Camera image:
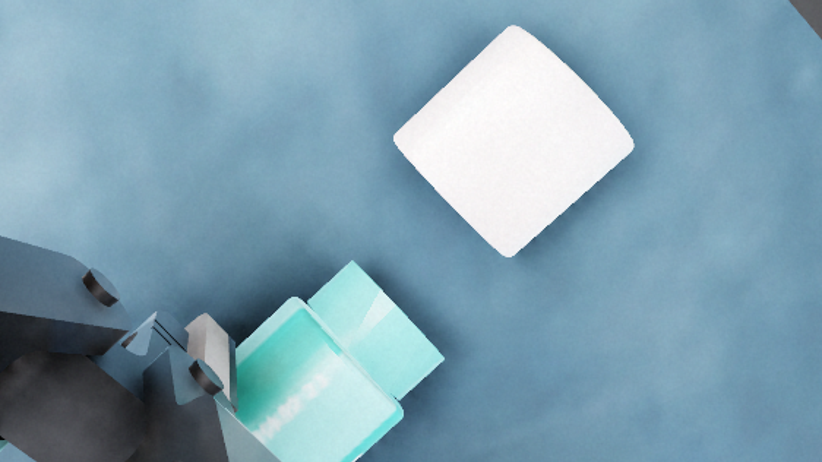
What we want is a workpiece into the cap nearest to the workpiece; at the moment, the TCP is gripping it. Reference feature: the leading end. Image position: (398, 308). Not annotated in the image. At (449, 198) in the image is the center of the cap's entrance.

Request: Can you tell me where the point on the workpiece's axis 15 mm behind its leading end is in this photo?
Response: (328, 373)
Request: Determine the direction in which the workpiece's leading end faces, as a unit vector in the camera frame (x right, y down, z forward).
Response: [0.72, -0.69, -0.08]
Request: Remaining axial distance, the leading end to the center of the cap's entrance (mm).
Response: 17.5 mm
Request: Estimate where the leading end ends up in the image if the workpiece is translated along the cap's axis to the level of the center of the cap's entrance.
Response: (482, 232)
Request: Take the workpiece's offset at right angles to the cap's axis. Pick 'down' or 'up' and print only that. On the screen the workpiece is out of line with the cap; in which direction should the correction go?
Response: up
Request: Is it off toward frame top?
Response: No
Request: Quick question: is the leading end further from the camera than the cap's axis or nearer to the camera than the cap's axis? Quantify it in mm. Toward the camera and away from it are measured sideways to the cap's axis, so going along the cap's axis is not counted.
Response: Unclear from this view: probably between 9.0 mm nearer and 11.0 mm further. I'd look again from closer, or from another side.
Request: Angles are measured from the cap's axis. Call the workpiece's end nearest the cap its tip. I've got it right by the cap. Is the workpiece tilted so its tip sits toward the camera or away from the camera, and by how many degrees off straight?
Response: Tip away from the camera, 8.9°
